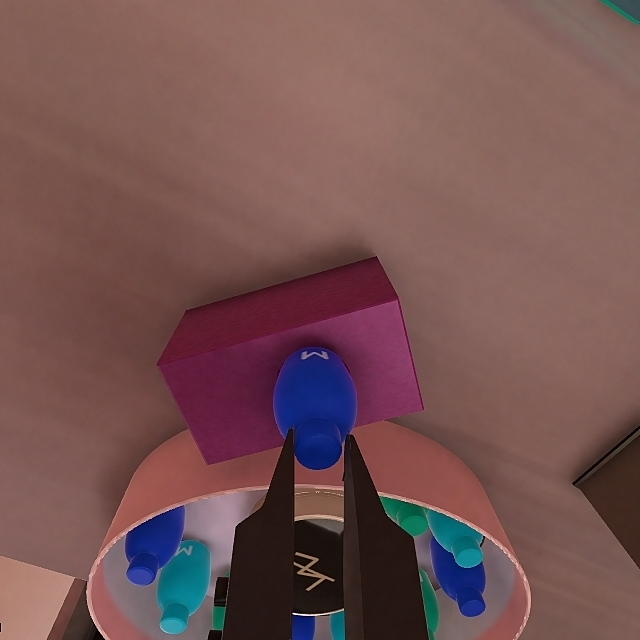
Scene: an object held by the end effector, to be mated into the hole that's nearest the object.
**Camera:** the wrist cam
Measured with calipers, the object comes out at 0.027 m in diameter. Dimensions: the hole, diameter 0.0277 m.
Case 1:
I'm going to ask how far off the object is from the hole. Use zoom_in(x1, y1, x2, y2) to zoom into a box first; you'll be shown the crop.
zoom_in(230, 280, 410, 460)
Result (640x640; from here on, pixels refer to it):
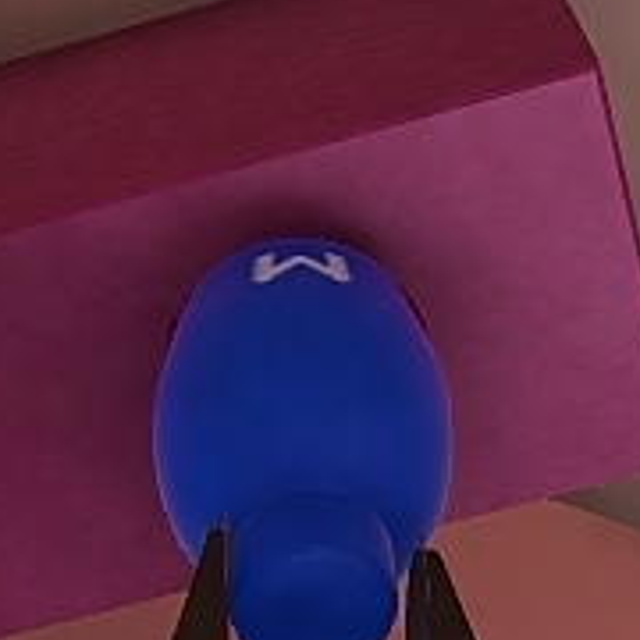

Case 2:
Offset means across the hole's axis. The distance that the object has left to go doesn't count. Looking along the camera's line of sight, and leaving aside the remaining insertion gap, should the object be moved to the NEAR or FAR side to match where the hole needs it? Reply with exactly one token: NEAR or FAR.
FAR

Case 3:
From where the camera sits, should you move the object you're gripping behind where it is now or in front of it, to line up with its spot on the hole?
Behind

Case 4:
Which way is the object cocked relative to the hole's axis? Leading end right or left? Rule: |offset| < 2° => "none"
none
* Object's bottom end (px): (296, 334)
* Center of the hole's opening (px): (298, 369)
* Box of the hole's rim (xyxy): [161, 250, 433, 481]
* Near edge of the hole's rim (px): (290, 248)
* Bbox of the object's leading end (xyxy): [178, 231, 412, 432]
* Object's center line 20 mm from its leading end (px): (304, 454)
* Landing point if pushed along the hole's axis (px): (295, 328)
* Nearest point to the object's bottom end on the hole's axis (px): (298, 375)
